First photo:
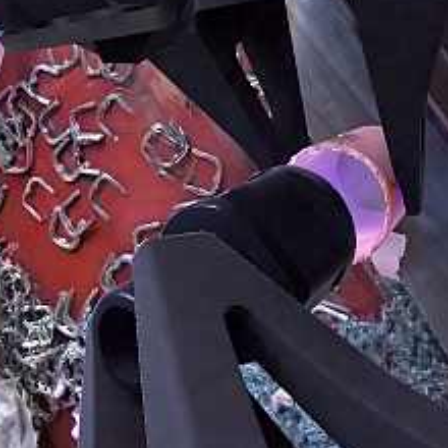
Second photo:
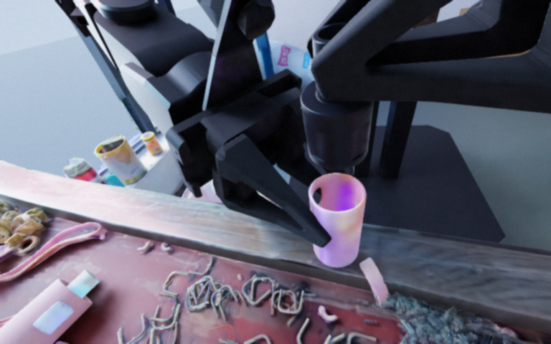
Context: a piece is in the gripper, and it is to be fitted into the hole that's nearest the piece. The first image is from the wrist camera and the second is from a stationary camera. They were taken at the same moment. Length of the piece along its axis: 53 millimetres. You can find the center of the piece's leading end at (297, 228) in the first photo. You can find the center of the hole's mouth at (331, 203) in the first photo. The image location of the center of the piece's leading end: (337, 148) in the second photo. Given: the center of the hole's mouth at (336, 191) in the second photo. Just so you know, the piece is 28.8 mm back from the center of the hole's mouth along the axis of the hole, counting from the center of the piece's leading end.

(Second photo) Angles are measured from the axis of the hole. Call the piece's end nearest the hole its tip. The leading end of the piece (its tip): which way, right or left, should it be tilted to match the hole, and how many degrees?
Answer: Left, 2°
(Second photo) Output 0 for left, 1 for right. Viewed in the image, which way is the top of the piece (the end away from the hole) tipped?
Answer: 0
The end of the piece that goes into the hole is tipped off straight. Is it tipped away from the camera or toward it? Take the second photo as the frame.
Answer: away
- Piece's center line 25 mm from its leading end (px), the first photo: (233, 270)
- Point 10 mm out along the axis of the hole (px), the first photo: (320, 211)
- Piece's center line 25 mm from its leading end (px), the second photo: (336, 105)
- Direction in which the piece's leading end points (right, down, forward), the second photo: [0.21, 0.62, 0.76]
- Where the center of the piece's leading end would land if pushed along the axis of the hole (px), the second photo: (336, 190)
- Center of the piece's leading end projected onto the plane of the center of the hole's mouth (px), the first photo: (332, 201)
